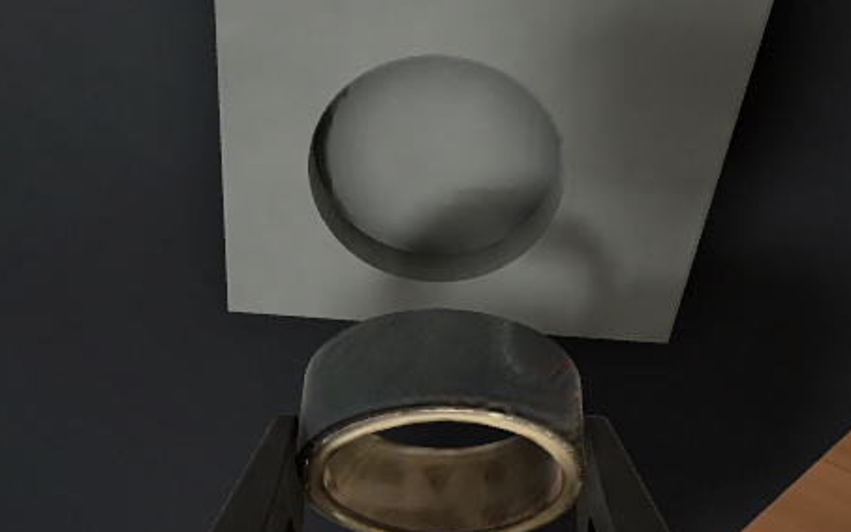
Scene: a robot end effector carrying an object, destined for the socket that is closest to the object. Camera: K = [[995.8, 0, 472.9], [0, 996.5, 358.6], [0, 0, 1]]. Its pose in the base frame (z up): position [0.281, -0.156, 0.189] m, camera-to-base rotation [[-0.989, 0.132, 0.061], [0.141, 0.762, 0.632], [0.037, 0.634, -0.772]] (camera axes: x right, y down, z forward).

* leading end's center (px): (443, 393)
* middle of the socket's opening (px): (437, 177)
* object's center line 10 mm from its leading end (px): (442, 446)
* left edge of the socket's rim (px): (308, 179)
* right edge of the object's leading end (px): (581, 393)
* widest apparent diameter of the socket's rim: 257 px
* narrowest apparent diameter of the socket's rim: 226 px
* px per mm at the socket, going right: 5.4
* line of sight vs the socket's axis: 29.0°
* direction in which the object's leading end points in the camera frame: [-0.01, -0.81, 0.58]
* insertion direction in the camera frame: [-0.04, -0.63, 0.77]
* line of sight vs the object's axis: 56.4°
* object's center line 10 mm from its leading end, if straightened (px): (444, 435)
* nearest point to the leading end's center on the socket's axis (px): (440, 307)
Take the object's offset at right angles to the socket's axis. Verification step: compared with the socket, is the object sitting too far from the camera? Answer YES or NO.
YES
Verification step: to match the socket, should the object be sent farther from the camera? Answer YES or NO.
NO
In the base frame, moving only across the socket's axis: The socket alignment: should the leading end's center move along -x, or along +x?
-x
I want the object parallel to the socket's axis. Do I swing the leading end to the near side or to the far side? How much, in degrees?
15.1° to the far side
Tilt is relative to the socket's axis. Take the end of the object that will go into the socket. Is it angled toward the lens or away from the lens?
Toward the lens
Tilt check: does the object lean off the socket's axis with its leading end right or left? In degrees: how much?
1.4° right
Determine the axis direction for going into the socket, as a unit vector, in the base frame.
[0.00, 0.00, -1.00]
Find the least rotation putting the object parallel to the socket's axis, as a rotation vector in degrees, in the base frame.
[15, -4, 0]
